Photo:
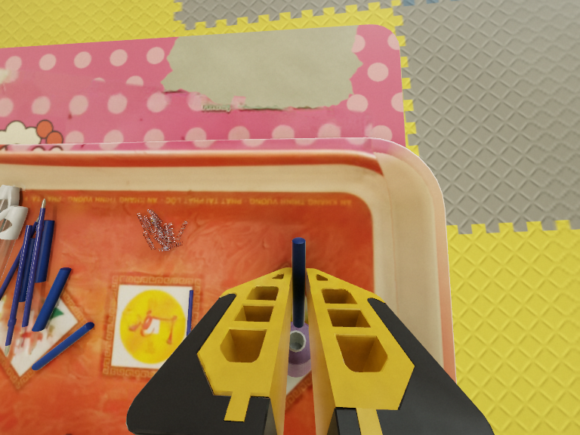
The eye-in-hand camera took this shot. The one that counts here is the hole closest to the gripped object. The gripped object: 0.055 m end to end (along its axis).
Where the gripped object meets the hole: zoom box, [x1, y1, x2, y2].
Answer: [250, 270, 350, 370]
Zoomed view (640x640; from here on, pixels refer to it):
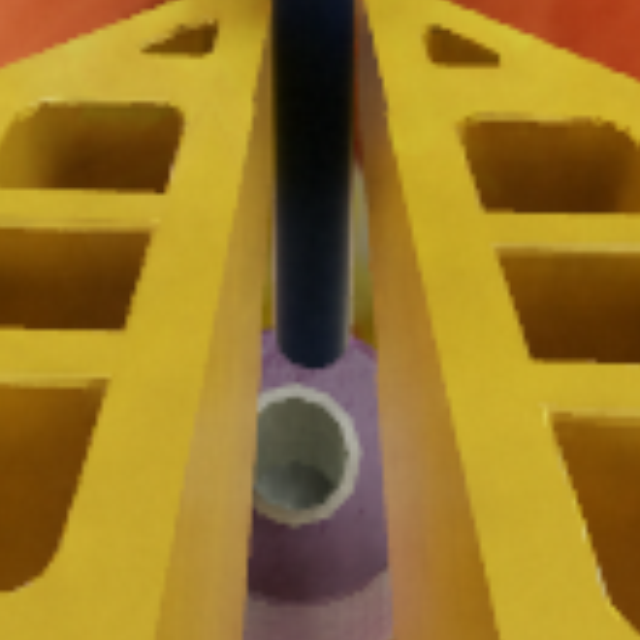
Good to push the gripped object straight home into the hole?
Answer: Not yet. Swing the gripped object's rear end 5 degrees towards the camera, pivoting on its leading end. Move the gripped object 1.5 mm left and 2.5 mm towards the camera. Then push it straight in.
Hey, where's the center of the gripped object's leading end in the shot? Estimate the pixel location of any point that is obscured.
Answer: (312, 337)
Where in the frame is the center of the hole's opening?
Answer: (295, 451)
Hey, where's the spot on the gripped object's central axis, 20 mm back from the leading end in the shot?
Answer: (312, 168)
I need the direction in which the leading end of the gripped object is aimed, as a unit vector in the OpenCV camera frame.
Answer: [0.02, 0.94, 0.35]
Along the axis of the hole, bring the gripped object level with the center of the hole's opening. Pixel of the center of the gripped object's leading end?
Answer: (311, 424)
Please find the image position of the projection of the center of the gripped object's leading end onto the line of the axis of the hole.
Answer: (295, 364)
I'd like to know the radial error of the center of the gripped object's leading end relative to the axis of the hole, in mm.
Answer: 2.9
